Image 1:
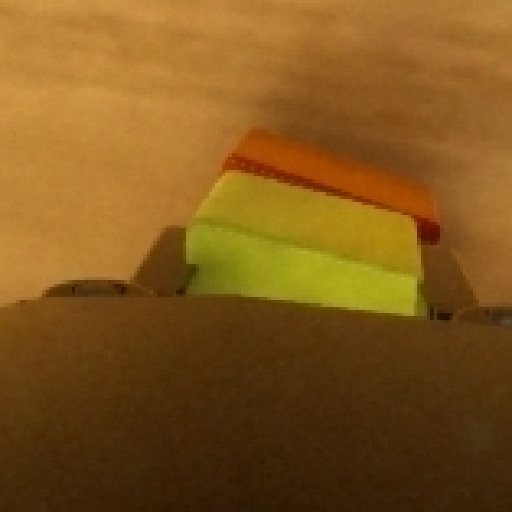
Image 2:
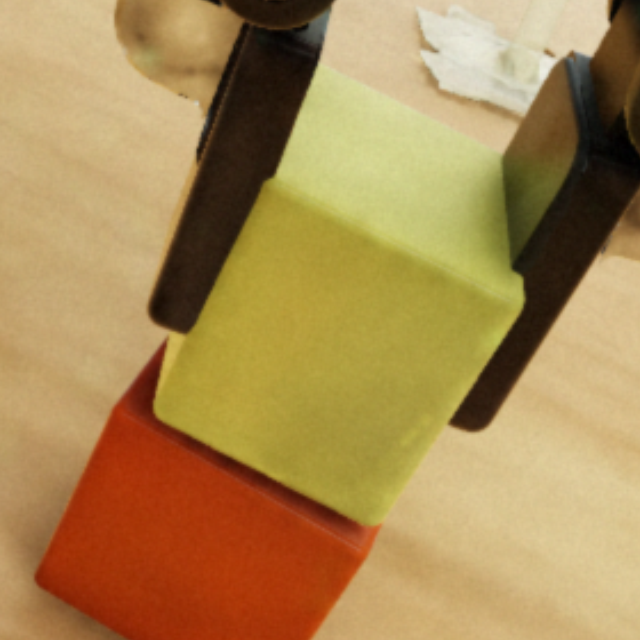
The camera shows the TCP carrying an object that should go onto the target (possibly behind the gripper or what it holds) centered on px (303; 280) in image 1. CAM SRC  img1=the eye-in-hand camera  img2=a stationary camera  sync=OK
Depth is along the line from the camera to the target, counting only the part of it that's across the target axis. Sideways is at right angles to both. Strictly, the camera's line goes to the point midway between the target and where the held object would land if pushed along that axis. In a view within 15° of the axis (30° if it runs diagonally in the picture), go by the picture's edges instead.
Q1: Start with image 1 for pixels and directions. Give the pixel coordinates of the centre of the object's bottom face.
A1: [313, 288]
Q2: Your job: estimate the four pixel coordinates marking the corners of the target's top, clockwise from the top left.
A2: [226, 150], [445, 226], [378, 407], [166, 332]
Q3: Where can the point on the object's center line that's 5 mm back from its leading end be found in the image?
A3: [311, 298]
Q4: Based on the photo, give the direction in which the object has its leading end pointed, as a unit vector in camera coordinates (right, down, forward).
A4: [0.07, -0.17, 0.98]
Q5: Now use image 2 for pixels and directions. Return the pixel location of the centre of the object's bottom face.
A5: [274, 395]
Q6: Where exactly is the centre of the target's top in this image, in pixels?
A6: [281, 412]
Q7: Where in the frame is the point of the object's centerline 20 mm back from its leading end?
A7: [343, 268]
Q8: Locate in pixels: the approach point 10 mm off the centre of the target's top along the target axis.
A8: [315, 353]
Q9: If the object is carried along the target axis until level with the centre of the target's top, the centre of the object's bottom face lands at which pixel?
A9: [270, 404]
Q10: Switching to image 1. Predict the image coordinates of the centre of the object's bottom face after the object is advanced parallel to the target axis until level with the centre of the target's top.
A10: [313, 286]
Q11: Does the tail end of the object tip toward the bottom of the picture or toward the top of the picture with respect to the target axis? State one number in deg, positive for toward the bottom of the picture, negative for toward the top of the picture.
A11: 1
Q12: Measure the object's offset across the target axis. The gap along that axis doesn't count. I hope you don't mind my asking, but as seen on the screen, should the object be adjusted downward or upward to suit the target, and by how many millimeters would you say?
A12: Upward, 0.8 mm
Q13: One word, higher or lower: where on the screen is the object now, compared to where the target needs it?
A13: lower
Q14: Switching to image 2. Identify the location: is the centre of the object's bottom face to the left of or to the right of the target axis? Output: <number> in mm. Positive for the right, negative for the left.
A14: -1.7
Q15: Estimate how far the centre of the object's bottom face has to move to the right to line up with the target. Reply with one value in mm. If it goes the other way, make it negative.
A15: 1.7
